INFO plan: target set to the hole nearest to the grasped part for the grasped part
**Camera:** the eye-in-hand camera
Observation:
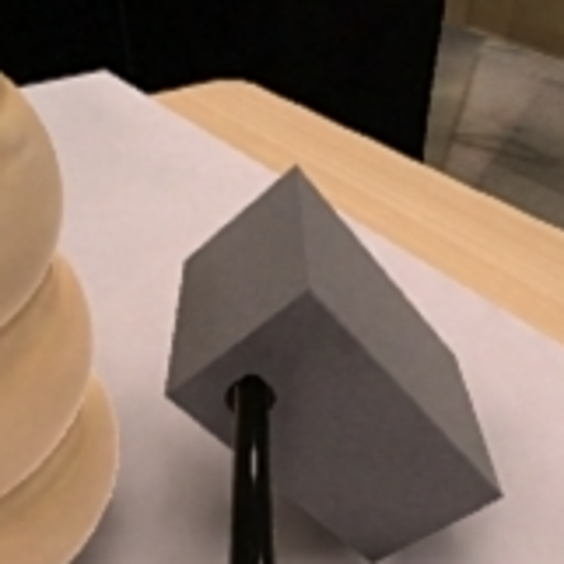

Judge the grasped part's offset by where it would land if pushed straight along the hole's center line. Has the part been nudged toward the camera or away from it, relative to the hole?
Toward it
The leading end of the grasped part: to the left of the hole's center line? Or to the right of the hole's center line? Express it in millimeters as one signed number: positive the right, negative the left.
0.2
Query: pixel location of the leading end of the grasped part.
(251,379)
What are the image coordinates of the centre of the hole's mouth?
(250,398)
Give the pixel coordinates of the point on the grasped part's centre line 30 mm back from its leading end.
(252,499)
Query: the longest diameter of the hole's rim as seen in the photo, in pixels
51 px
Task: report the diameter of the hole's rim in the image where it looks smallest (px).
40 px
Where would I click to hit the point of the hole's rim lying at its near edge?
(250,377)
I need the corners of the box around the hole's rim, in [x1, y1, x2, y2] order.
[224, 378, 275, 417]
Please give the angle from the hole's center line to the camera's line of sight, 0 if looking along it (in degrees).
38 degrees
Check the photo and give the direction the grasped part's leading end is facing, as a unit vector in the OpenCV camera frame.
[-0.02, -0.69, 0.72]
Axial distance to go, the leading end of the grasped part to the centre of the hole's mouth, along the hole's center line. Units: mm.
3.8 mm
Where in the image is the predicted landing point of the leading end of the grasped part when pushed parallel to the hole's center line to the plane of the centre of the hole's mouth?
(251,367)
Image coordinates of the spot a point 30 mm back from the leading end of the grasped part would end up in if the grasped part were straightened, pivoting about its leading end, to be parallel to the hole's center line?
(250,501)
